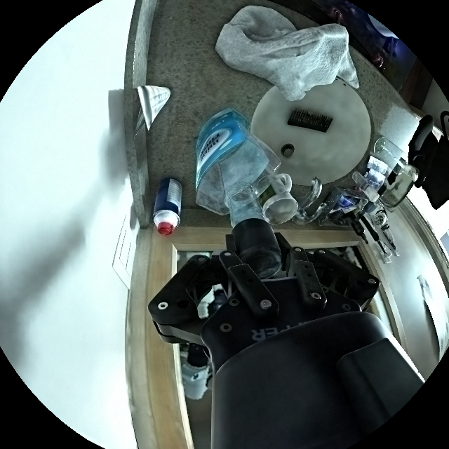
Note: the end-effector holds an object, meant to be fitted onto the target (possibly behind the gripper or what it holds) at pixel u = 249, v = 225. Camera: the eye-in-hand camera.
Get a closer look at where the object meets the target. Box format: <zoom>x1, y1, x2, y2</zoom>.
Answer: <zoom>190, 190, 300, 300</zoom>
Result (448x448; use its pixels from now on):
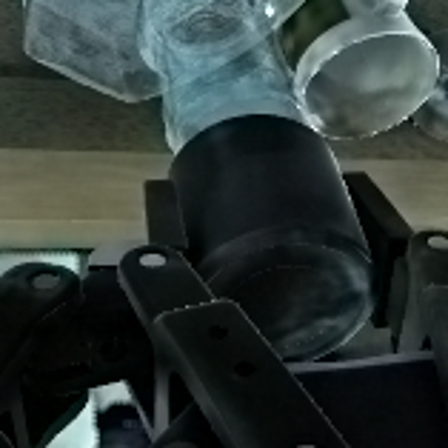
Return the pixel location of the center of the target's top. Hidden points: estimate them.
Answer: (242, 142)
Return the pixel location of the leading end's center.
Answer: (252, 185)
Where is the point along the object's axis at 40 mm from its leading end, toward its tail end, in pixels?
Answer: (282, 302)
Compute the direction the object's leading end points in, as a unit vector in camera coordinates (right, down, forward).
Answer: [-0.03, -0.54, 0.84]
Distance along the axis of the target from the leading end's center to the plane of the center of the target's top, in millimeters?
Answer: 11.2 mm
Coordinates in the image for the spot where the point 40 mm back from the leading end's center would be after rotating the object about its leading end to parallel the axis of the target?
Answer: (291, 333)
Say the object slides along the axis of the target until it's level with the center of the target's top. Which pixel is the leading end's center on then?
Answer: (242, 150)
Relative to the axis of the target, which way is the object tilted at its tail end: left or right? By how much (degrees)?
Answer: 0 deg
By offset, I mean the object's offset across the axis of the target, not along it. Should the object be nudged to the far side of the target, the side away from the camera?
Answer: No
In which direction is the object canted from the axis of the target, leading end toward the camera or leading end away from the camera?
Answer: away
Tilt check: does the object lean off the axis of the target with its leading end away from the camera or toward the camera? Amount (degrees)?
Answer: away, 19 deg
